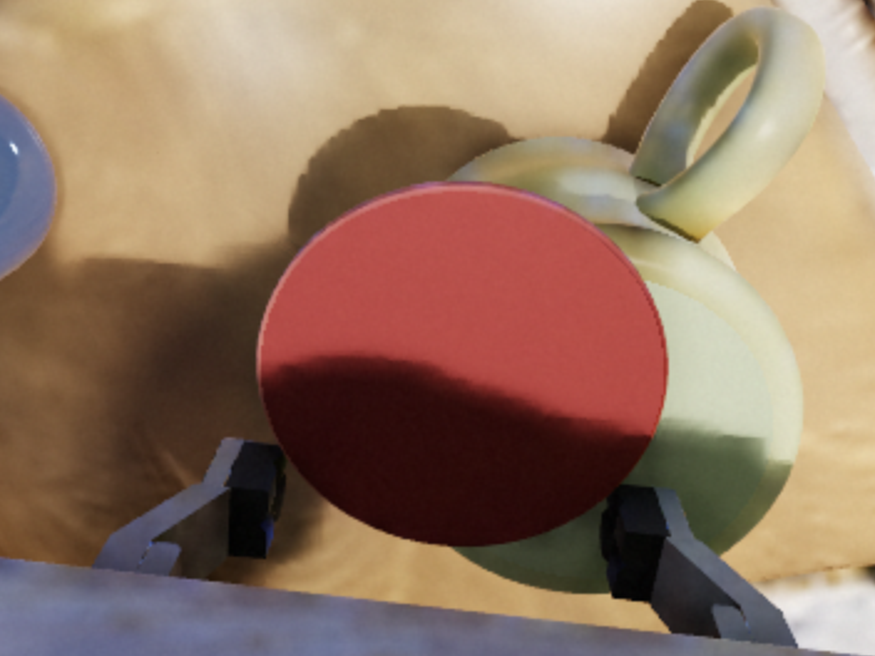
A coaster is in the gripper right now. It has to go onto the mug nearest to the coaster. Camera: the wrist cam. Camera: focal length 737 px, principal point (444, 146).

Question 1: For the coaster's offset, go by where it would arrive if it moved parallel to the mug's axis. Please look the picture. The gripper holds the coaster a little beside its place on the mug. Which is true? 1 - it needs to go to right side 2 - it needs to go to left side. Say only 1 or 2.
1
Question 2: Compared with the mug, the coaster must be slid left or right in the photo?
Right
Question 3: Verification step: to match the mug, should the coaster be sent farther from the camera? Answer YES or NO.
YES
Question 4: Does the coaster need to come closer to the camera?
No.
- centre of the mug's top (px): (590, 436)
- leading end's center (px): (460, 370)
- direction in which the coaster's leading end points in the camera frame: [0.03, -0.27, 0.96]
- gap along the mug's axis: 3.3 mm
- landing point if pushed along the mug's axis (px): (461, 362)
